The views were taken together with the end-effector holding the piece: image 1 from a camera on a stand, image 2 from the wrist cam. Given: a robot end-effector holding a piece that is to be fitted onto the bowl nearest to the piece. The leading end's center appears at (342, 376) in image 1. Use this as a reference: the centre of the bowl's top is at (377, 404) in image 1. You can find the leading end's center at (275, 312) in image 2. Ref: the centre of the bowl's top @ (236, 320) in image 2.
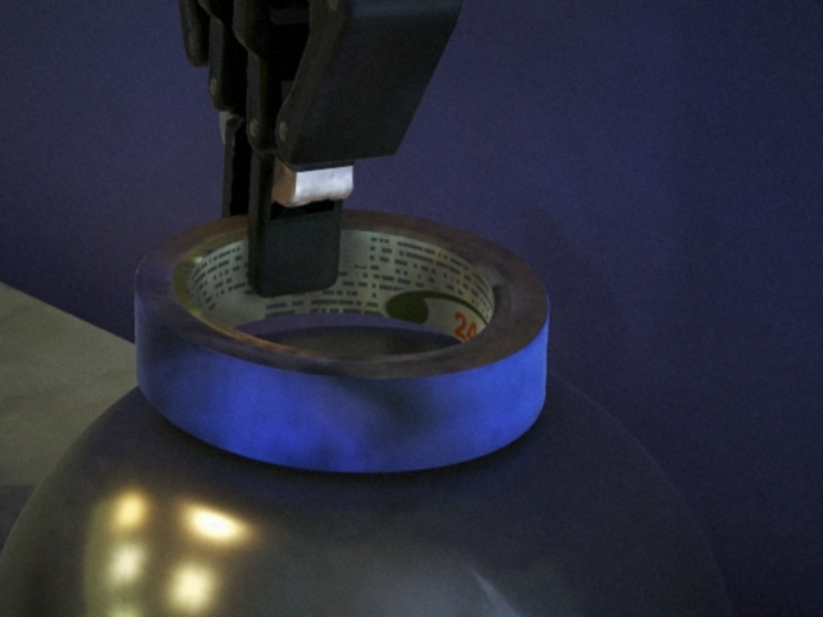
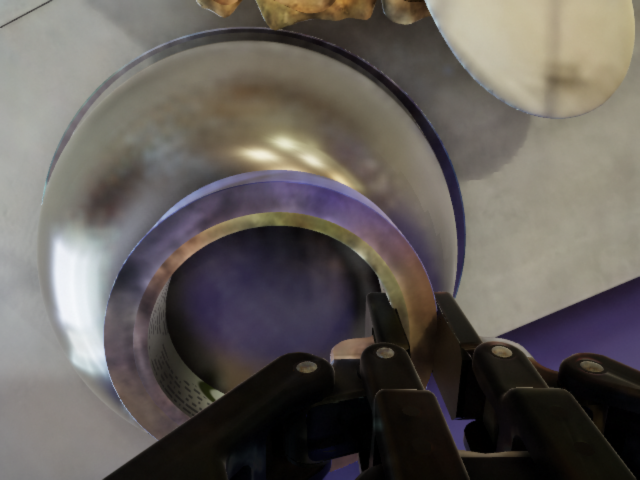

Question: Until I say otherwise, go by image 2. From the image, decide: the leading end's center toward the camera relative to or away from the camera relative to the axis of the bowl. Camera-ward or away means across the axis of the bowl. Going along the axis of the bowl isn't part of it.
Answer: toward
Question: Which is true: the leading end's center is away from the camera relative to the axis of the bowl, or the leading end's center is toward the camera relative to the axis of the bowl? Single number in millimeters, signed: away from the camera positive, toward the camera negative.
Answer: -6
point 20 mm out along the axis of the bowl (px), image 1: (381, 325)
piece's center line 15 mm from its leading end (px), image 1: (345, 318)
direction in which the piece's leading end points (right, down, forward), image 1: [-0.06, 0.91, 0.41]
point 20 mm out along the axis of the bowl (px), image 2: (228, 349)
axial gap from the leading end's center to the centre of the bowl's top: 1 mm
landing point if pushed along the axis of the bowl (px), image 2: (275, 311)
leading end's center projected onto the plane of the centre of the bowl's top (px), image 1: (342, 382)
